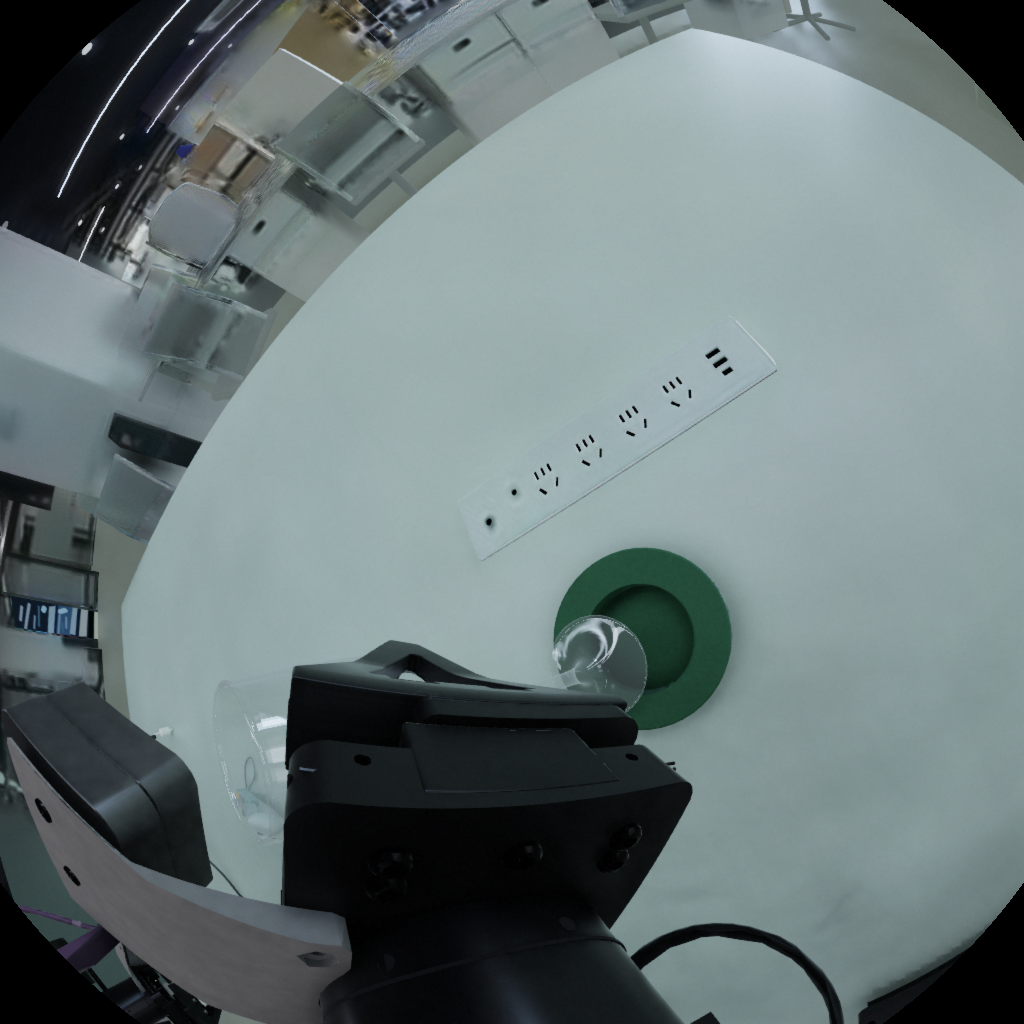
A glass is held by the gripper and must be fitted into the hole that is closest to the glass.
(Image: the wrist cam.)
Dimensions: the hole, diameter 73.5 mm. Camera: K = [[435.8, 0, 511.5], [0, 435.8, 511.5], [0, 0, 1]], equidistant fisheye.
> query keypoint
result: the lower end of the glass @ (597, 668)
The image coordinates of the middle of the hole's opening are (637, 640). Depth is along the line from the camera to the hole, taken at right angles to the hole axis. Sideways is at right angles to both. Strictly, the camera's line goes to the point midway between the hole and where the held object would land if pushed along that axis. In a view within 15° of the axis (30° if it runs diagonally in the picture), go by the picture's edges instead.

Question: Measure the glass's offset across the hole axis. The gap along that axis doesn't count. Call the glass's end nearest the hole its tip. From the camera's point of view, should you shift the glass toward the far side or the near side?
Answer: The near side
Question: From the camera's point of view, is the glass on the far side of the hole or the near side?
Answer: The far side
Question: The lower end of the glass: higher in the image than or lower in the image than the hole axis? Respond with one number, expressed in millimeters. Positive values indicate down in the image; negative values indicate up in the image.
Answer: 8.8
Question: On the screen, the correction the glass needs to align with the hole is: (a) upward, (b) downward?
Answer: (a) upward
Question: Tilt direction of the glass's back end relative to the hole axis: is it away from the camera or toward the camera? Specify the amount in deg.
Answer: Away, 8 deg
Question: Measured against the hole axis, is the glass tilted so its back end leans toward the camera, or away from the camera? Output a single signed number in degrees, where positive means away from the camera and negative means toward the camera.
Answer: 8
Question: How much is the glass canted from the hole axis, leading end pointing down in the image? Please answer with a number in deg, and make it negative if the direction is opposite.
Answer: -1
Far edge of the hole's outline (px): (587, 657)
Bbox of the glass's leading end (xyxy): [551, 615, 647, 719]
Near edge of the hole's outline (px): (690, 620)
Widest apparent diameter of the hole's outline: 112 px
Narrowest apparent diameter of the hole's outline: 108 px
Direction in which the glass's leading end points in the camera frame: [0.61, 0.13, 0.78]
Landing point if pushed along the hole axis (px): (605, 665)
